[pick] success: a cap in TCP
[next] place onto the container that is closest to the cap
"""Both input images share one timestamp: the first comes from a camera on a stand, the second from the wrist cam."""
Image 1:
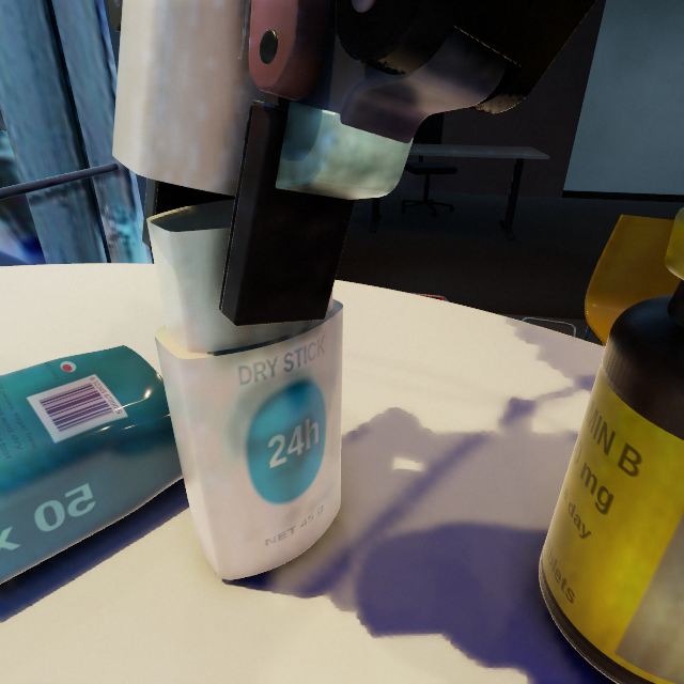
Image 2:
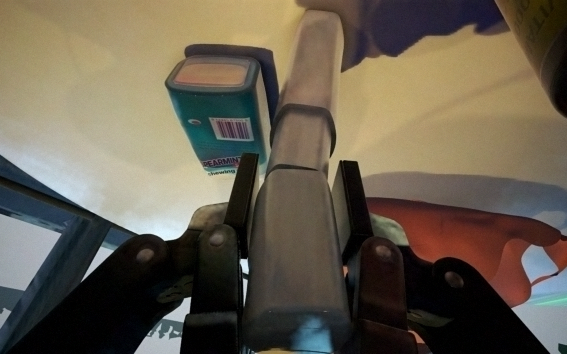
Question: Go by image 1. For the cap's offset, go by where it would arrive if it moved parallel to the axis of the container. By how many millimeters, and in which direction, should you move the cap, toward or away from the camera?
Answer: 1 mm away from the camera
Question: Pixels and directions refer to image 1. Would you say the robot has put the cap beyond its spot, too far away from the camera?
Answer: No
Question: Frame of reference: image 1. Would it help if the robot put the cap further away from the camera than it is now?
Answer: Yes
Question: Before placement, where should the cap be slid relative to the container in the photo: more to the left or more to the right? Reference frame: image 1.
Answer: It should be slid more to the right.
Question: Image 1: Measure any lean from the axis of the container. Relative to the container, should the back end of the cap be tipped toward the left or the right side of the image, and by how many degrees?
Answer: Toward the left side, 16 degrees
